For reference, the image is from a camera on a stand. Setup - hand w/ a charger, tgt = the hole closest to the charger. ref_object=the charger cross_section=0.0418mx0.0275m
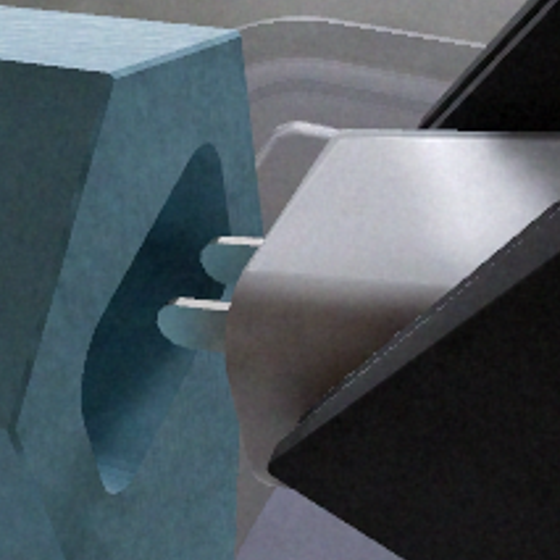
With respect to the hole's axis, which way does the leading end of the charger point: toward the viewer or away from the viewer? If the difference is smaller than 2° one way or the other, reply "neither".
away
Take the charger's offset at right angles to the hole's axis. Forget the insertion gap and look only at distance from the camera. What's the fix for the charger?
Move it away from the camera.
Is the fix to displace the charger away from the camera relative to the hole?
Yes
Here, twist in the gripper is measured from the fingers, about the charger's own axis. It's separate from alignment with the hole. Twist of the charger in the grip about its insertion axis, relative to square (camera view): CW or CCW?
CW
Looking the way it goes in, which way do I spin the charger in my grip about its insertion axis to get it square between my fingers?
Counterclockwise
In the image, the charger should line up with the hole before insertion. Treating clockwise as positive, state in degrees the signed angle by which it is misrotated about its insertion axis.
+10°
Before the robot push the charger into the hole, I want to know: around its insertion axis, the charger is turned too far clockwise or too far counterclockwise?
Too far clockwise
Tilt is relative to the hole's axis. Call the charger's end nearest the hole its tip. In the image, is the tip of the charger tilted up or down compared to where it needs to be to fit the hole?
down
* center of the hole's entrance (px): (164, 315)
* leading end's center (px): (182, 288)
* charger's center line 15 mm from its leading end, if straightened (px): (302, 314)
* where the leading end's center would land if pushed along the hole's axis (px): (159, 284)
